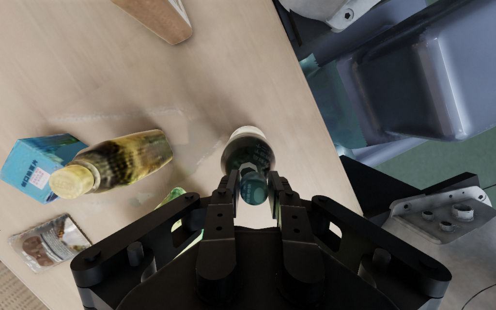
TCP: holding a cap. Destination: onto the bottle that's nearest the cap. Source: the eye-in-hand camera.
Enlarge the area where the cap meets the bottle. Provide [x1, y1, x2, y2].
[200, 150, 300, 250]
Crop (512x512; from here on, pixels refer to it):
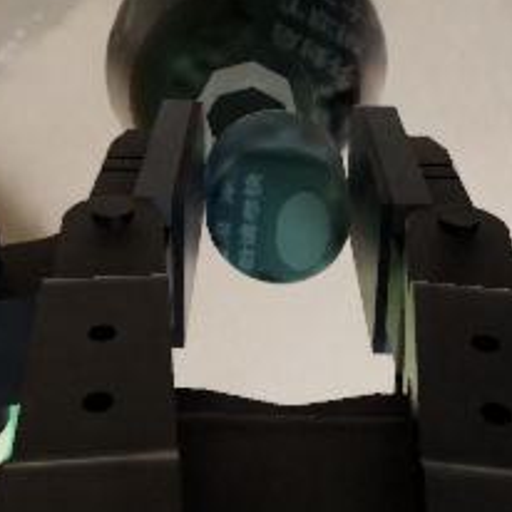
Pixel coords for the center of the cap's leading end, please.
(275,176)
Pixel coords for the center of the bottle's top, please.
(246,130)
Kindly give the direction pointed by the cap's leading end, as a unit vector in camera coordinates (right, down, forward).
[0.00, -0.30, 0.95]
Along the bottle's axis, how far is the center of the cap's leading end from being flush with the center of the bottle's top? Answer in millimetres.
13.9 mm
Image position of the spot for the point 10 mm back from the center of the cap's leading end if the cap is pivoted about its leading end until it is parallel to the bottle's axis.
(277,200)
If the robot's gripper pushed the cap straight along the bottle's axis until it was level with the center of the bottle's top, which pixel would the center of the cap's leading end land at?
(273,146)
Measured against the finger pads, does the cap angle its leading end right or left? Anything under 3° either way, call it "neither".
neither
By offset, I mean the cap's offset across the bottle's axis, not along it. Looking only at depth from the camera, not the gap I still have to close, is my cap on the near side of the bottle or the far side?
It's on the far side.
